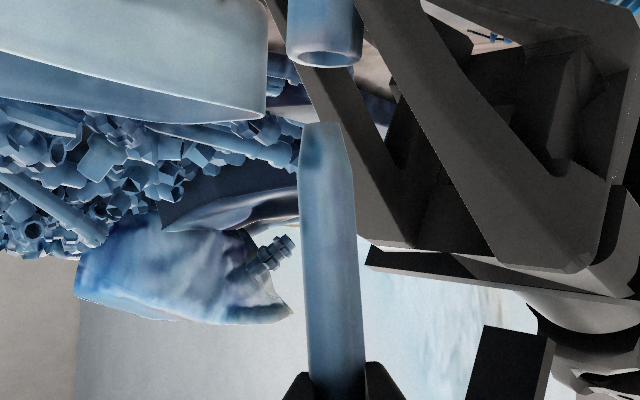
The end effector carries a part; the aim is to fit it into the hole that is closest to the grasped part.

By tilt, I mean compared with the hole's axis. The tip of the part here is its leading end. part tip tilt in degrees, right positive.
-7
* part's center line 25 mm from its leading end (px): (330, 258)
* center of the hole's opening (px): (323, 58)
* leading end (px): (320, 124)
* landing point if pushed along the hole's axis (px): (324, 47)

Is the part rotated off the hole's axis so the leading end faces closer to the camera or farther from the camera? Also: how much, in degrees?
0 degrees
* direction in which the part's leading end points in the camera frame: [-0.07, -1.00, 0.02]
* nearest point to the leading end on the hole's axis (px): (320, 130)

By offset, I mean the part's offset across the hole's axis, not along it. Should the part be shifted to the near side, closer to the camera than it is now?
No
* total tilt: 7 degrees
